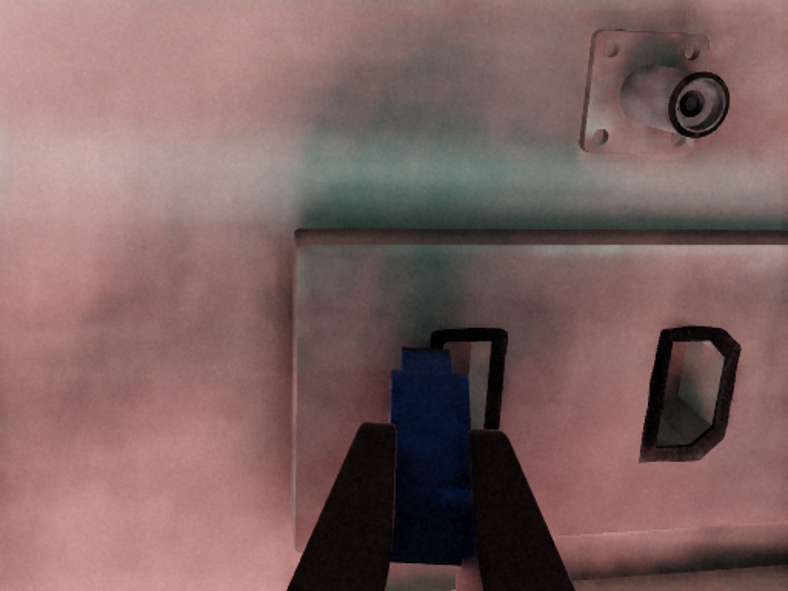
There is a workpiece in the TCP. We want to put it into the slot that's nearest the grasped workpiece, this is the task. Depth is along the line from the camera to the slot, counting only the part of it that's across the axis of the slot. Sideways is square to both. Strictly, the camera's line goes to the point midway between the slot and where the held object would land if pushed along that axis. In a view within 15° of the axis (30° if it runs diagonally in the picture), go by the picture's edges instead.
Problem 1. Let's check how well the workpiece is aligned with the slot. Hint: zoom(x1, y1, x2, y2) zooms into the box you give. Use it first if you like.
zoom(250, 260, 580, 590)
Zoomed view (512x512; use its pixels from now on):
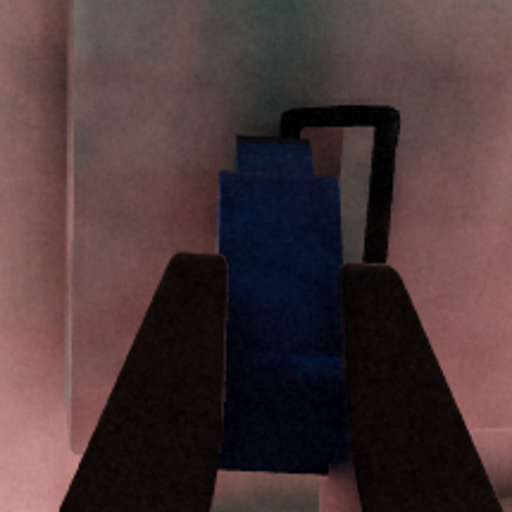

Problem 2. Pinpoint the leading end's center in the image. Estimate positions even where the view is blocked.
(265, 231)

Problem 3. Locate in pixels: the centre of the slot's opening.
(331, 220)

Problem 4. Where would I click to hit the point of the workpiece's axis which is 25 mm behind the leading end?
(276, 398)

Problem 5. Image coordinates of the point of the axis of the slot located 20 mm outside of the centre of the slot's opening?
(392, 329)

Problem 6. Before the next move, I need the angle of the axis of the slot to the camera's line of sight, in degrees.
30 degrees

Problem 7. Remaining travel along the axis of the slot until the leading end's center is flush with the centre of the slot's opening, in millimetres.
7.7 mm

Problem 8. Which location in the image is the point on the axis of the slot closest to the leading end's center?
(352, 258)

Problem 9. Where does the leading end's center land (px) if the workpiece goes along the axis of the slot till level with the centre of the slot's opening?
(249, 195)

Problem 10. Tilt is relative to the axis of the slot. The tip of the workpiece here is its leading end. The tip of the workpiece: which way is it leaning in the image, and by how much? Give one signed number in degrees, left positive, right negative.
-9°

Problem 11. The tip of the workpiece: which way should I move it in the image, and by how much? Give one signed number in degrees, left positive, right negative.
9°

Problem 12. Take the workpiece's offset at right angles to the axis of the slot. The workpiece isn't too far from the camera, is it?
No, it isn't.

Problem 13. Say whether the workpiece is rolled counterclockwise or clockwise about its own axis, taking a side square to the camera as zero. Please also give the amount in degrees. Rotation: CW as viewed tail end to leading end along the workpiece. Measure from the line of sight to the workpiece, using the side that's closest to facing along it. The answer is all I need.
clockwise, 7 degrees

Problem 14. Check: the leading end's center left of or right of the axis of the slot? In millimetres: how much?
left, 5.9 mm

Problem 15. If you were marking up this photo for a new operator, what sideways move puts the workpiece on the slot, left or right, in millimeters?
Right, 5.9 mm
